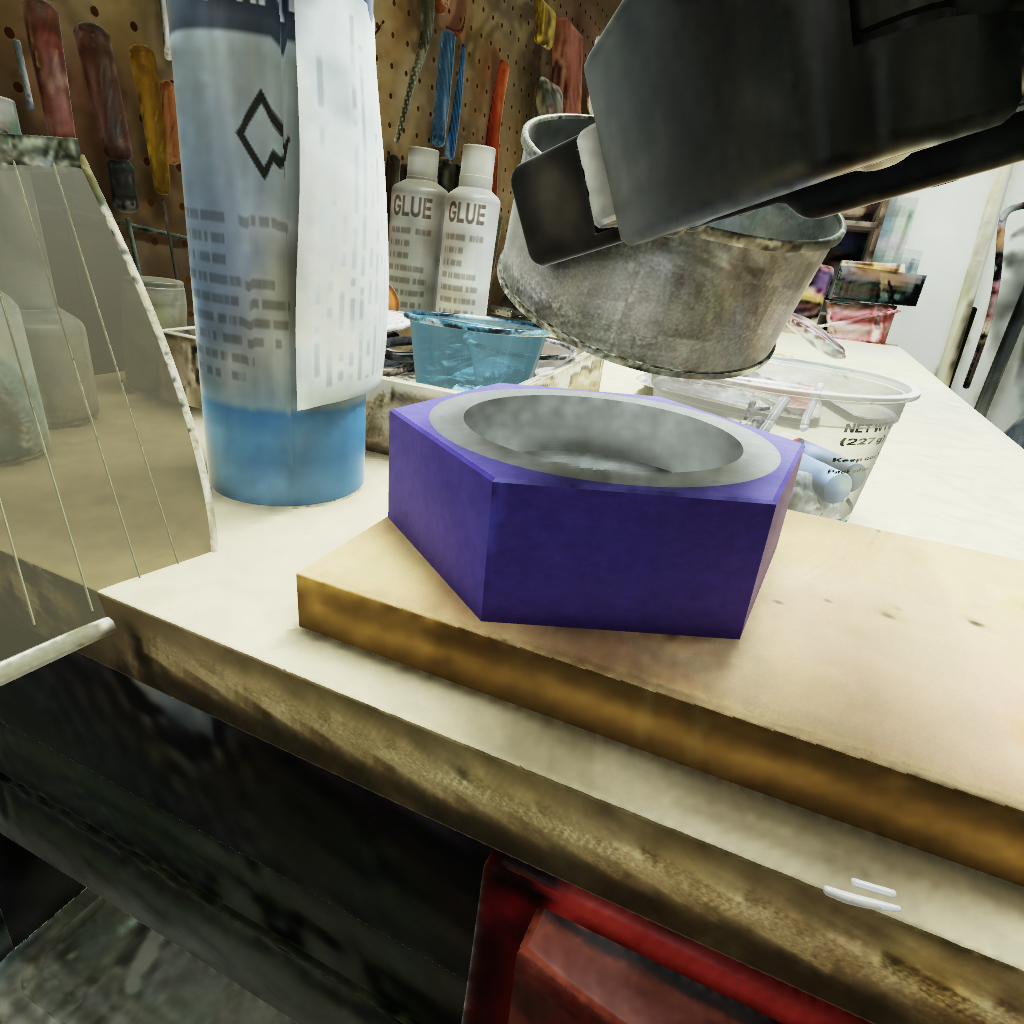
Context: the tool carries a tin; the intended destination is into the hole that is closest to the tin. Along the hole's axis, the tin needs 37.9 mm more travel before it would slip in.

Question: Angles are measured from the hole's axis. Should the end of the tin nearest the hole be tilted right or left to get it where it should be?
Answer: right
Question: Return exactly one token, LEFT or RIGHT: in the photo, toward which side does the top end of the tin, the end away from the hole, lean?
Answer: RIGHT
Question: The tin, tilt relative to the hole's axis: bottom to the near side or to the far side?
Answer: far side
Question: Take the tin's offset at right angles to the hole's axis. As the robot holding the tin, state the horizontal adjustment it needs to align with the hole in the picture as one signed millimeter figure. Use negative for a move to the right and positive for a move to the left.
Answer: +5 mm
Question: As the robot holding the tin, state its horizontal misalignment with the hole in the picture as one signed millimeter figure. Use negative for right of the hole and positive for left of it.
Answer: -5 mm
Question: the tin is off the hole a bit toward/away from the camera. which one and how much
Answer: away, 5 mm
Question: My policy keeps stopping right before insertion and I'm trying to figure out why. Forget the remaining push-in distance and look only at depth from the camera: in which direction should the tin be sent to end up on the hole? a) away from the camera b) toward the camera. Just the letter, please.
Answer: b
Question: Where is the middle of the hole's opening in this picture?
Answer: (600, 426)
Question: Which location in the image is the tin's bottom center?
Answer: (635, 299)
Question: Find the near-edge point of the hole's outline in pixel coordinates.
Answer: (592, 467)
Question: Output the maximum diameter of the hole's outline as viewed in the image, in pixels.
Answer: 281 px
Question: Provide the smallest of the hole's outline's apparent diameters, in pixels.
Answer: 69 px
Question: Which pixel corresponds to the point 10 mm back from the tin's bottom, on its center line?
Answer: (648, 266)
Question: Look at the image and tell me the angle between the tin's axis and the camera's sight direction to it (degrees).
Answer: 68°
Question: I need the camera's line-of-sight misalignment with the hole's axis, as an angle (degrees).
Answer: 76°
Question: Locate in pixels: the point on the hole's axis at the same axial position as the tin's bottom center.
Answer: (619, 298)
